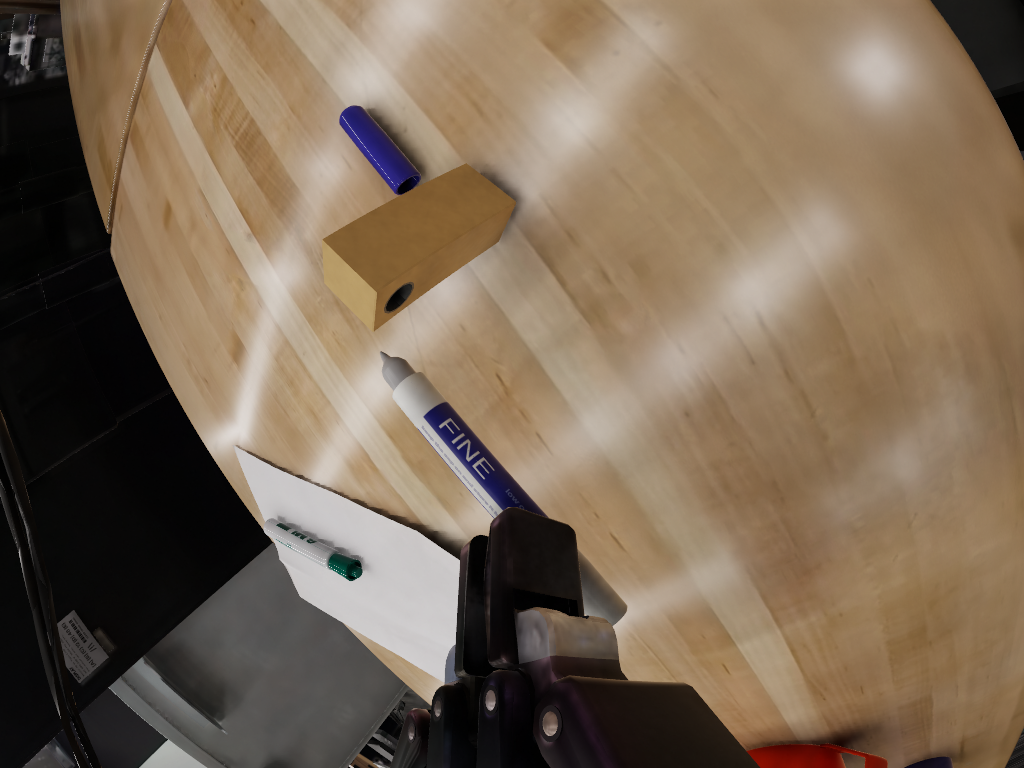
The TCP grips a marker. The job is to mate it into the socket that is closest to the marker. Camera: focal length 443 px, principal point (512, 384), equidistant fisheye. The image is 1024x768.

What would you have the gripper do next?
Swing the marker's rear end 5° up in the image and 11° farther from the camera, pivoting on its leading end. Shift the marker 16 mm up in the image and 7 mm closer to the camera. Then guide it straight in.

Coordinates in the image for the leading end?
(380, 351)

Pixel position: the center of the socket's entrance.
(399, 297)

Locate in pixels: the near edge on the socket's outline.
(395, 292)

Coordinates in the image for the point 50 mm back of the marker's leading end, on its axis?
(485, 477)

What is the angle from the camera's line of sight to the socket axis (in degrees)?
69°

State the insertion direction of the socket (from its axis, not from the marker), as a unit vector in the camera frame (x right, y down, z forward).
[-0.73, -0.68, 0.05]

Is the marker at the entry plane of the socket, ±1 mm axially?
no

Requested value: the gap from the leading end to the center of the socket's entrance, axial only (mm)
5 mm

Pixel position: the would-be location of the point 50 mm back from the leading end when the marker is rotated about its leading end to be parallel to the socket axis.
(499, 466)

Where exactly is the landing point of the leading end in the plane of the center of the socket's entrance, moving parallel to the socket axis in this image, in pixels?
(369, 340)
